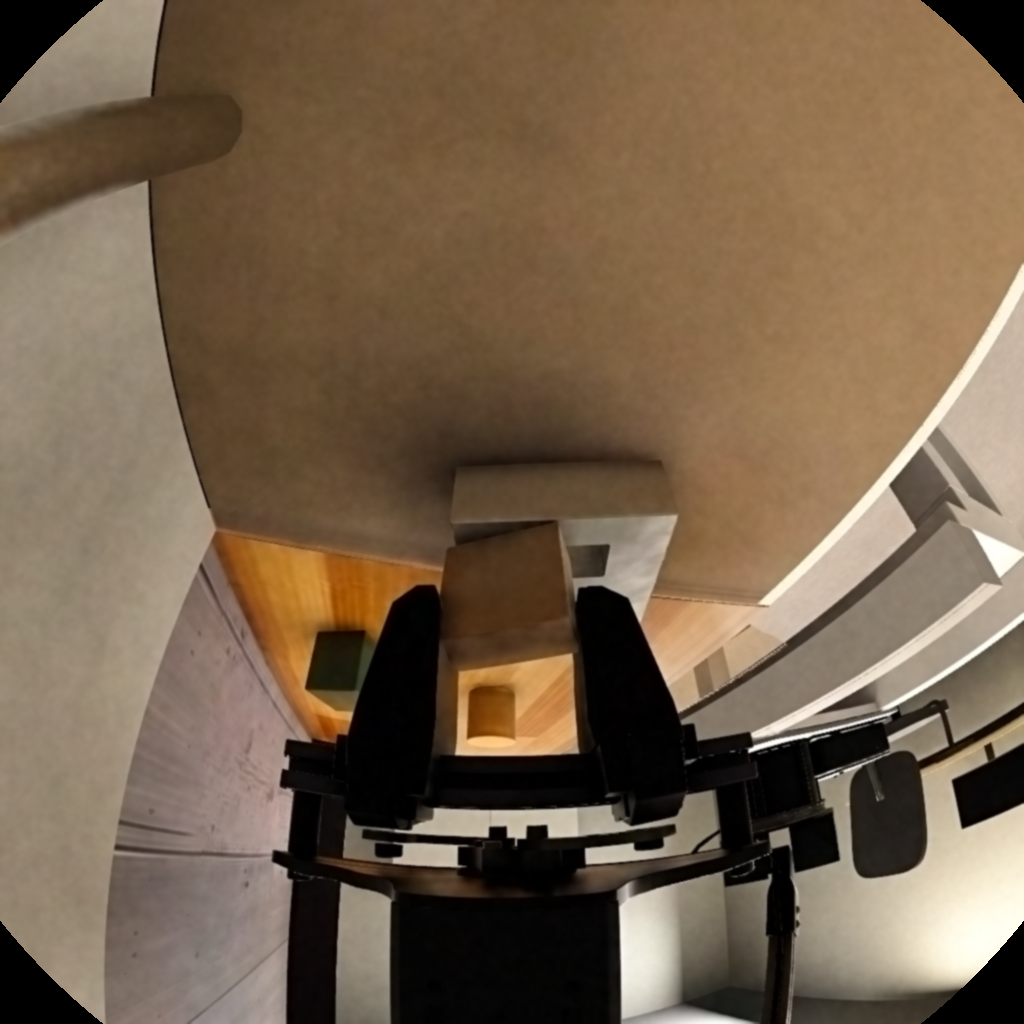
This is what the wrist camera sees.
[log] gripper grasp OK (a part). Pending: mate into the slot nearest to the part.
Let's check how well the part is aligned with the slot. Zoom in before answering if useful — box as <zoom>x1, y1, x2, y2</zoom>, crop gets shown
<zoom>310, 390, 660, 740</zoom>
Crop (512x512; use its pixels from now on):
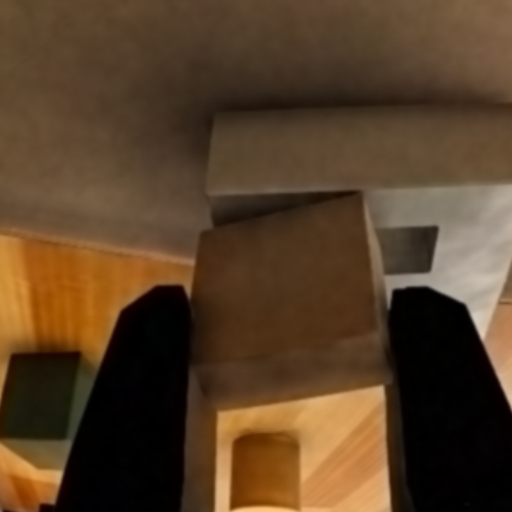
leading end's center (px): (290, 239)
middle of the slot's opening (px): (354, 253)
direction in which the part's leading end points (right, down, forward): [0.00, -0.64, 0.77]
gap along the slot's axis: 1.8 mm
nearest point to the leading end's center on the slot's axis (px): (355, 261)
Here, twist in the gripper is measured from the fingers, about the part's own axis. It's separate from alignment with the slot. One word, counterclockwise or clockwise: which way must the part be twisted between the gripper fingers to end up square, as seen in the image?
clockwise
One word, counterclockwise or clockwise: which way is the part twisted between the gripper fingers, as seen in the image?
counterclockwise
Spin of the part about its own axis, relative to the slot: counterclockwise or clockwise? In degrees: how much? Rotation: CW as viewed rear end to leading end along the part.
counterclockwise, 15°
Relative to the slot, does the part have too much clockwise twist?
No.
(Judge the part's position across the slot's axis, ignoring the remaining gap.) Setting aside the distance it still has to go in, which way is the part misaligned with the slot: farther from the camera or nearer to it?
Nearer
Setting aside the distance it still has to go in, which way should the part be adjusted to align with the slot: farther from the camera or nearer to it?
Farther
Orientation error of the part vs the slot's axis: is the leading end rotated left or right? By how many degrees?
0°
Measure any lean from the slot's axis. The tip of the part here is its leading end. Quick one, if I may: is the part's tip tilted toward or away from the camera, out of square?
Away
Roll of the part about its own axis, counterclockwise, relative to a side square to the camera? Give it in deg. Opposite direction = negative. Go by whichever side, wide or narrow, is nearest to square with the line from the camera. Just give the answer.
18
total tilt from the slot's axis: 7°
